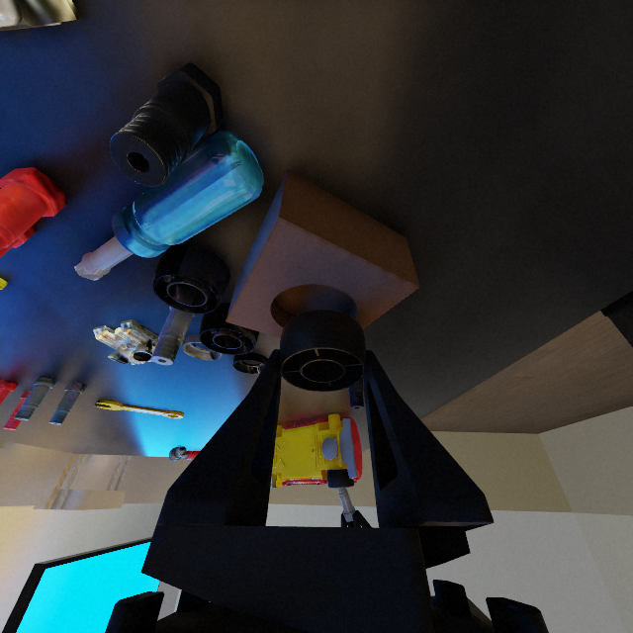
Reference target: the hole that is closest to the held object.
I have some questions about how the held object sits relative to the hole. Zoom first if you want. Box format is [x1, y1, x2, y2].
[230, 220, 400, 390]
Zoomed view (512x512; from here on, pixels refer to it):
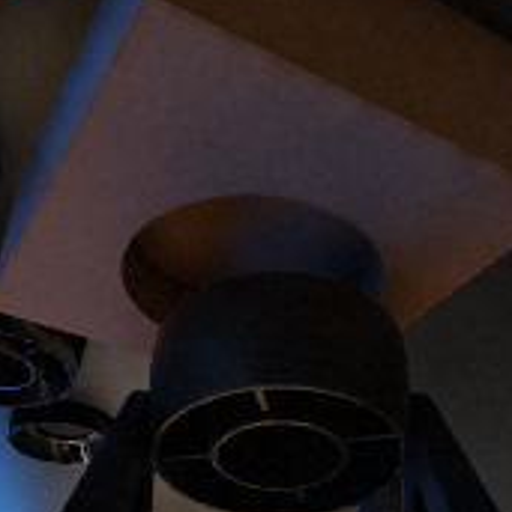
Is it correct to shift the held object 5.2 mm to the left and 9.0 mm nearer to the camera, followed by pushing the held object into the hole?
Not yet. Swing the held object's rear end 7 degrees further from the camera, pivoting on its leading end. Then make that move, and slide it straight in.
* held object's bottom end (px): (278, 353)
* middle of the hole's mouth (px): (252, 283)
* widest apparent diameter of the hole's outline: 264 px
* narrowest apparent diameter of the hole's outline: 155 px
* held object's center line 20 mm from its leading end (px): (279, 445)
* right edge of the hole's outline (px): (383, 286)
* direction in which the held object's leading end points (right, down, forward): [0.01, -0.74, 0.68]
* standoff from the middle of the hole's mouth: 9.9 mm
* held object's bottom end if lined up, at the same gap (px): (251, 327)
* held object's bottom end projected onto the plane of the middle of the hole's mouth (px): (279, 310)
